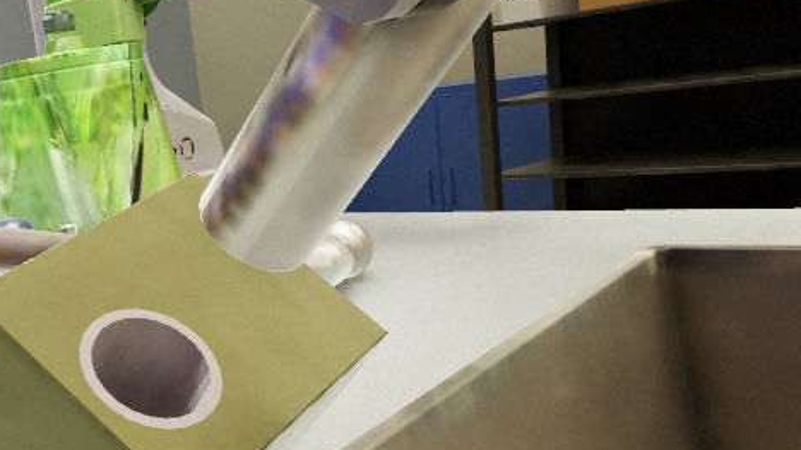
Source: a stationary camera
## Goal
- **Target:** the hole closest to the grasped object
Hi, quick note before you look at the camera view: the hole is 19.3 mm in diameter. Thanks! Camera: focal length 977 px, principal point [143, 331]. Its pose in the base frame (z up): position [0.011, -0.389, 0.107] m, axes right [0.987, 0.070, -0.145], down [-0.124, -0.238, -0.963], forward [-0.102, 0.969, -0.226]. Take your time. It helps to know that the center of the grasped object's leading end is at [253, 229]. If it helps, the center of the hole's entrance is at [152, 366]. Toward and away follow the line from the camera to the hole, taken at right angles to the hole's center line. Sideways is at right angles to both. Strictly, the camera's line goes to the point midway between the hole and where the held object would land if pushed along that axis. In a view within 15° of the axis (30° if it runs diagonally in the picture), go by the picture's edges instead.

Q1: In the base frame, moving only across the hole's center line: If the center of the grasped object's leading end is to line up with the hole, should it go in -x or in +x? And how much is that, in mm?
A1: -x, 5.2 mm
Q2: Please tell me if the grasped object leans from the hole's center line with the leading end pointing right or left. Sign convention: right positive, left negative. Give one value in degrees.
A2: -3
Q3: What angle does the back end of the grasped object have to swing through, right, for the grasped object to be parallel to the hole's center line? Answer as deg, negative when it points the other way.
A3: -3
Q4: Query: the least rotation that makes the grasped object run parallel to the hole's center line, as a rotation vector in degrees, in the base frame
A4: [1, -3, -3]
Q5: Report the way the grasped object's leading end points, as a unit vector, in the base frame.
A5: [-0.53, 0.47, -0.71]
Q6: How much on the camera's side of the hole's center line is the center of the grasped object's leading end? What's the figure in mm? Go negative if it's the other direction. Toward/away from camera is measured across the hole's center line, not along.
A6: -7.7
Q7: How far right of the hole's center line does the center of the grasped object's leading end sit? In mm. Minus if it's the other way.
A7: +3.0
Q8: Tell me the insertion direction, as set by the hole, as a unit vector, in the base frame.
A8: [-0.47, 0.50, -0.72]
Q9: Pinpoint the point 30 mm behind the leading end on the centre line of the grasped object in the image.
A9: [372, 49]
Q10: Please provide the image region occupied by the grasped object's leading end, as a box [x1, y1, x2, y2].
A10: [197, 186, 307, 274]
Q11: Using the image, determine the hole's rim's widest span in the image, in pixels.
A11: 127 px
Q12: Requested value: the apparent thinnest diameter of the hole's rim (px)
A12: 92 px
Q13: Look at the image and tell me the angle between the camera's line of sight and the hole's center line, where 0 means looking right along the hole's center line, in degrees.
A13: 44 deg
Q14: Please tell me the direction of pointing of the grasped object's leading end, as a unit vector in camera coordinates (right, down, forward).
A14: [-0.39, 0.64, 0.67]
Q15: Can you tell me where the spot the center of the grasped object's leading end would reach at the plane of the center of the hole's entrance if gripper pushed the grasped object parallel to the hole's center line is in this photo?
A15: [186, 345]
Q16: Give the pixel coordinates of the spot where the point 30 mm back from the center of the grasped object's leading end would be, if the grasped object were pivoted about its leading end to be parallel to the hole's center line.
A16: [358, 47]
